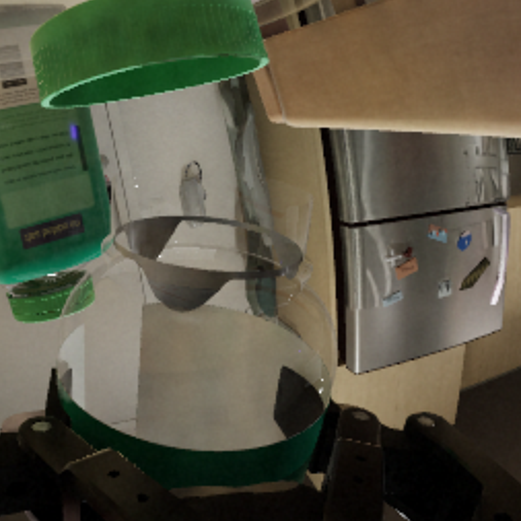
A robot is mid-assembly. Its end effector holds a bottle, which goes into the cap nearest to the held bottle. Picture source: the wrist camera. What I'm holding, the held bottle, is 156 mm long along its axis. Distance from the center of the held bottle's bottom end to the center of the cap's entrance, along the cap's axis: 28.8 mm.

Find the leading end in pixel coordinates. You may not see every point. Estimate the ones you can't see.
(212, 183)
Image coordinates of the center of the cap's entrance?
(154, 80)
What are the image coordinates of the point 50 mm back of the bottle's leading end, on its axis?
(196, 357)
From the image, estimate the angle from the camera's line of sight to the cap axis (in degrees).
82°
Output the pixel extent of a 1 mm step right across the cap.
3.9
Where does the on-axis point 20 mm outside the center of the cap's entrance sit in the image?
(169, 153)
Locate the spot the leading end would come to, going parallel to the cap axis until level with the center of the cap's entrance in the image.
(191, 70)
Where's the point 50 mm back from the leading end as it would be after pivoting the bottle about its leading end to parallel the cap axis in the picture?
(236, 364)
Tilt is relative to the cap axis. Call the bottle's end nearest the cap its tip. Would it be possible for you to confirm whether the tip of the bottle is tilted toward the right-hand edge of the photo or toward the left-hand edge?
It is tilted toward the right-hand edge.
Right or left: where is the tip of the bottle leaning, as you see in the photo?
right
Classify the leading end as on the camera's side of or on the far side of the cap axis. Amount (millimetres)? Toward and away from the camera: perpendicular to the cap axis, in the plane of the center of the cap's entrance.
Can't tell exactly from this view: somewhere between 13.0 mm to the camera's side and 4.0 mm to the far side. I'd look again from closer, or from another side.
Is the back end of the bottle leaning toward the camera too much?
No
